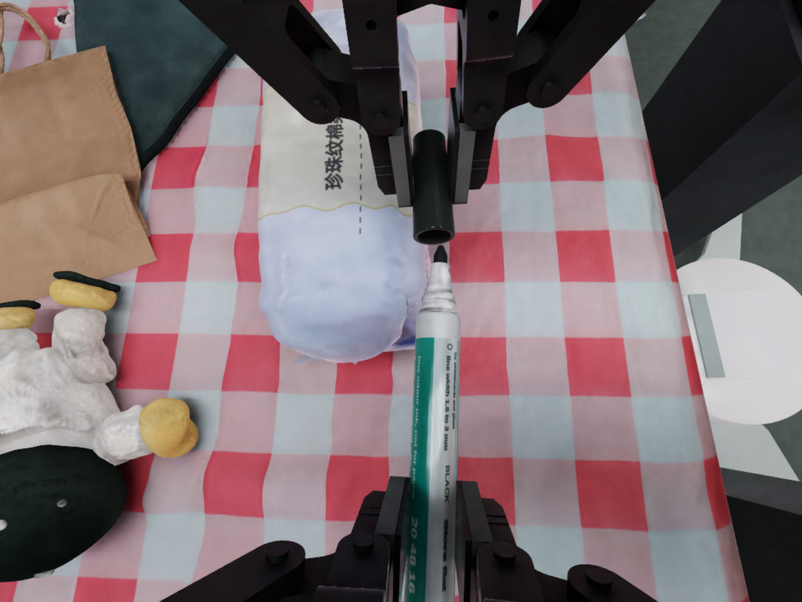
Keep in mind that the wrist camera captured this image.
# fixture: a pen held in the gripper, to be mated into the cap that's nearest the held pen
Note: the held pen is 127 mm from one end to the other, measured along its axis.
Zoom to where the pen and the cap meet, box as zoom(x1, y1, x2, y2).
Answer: zoom(350, 190, 500, 340)
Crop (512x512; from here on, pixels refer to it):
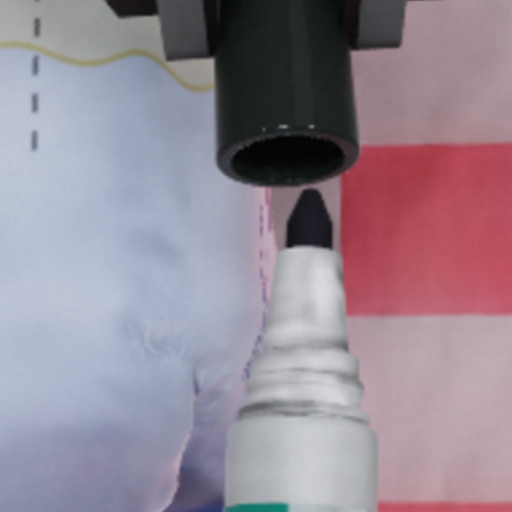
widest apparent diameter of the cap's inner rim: 113 px
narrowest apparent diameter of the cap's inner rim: 45 px
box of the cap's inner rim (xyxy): [231, 136, 344, 182]

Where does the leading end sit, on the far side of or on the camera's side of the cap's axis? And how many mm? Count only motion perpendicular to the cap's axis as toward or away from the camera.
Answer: camera's side, 4.1 mm
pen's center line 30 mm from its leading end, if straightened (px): (327, 459)

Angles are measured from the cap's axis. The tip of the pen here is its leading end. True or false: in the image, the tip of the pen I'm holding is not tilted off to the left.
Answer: True

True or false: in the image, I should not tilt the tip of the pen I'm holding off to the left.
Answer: False
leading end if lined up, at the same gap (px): (290, 205)
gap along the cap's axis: 5.5 mm
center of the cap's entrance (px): (288, 160)
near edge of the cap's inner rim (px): (286, 136)
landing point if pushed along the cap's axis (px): (308, 143)
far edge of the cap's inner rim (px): (289, 182)
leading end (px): (311, 190)
